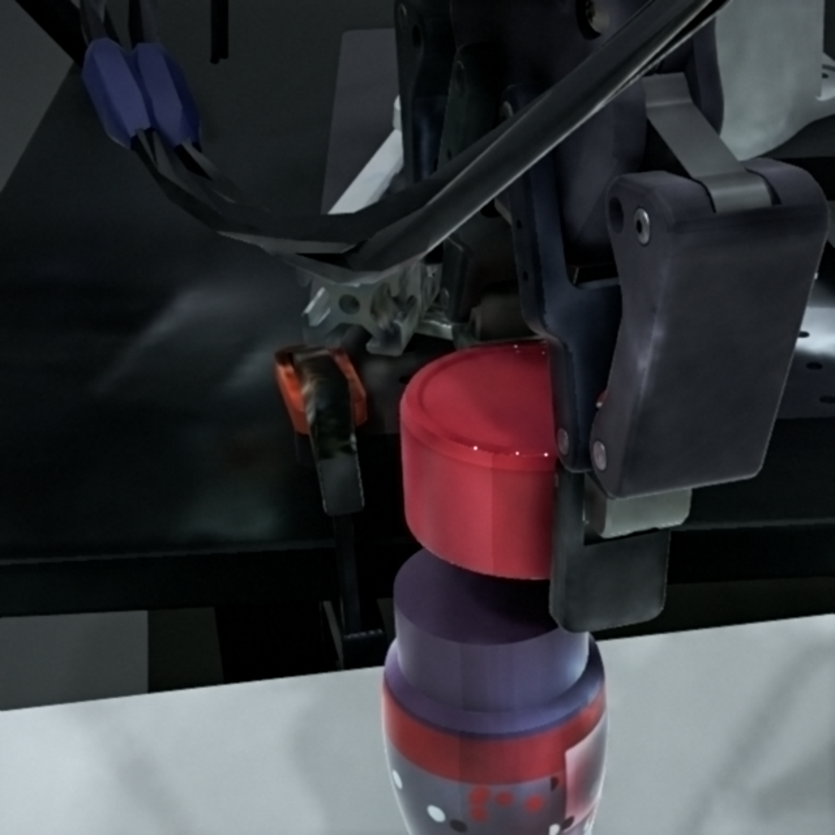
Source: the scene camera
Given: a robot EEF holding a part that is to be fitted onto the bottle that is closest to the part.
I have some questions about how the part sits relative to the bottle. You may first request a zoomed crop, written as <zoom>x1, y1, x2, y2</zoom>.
<zoom>310, 380, 760, 830</zoom>
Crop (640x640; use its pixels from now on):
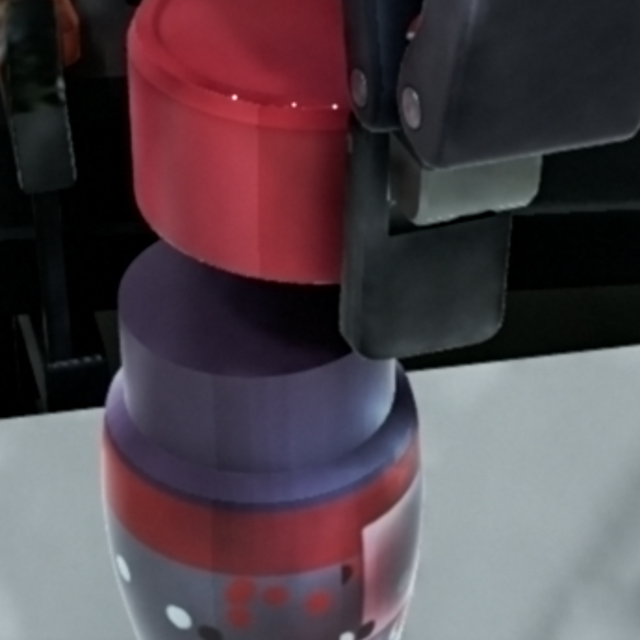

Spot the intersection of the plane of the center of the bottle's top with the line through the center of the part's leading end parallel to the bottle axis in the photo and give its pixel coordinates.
[315, 316]

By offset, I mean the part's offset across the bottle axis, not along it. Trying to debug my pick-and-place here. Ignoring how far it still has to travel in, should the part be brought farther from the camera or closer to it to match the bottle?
Farther

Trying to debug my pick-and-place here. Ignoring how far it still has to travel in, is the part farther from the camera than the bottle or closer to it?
Closer

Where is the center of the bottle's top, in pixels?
[255, 291]

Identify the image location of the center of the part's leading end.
[312, 187]

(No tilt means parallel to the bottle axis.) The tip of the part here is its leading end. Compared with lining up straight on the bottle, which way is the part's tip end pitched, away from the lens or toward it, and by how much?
Toward the lens, 3°

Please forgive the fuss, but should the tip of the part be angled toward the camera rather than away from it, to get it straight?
No

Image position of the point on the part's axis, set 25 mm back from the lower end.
[313, 34]

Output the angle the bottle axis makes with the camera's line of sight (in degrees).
53 degrees

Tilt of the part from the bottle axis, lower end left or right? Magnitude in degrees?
left, 1 degree

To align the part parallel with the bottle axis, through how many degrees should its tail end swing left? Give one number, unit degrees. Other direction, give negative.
1

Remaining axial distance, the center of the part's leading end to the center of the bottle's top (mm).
23.1 mm

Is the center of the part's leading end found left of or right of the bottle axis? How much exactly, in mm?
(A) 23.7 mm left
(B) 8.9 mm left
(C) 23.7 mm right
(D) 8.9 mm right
D
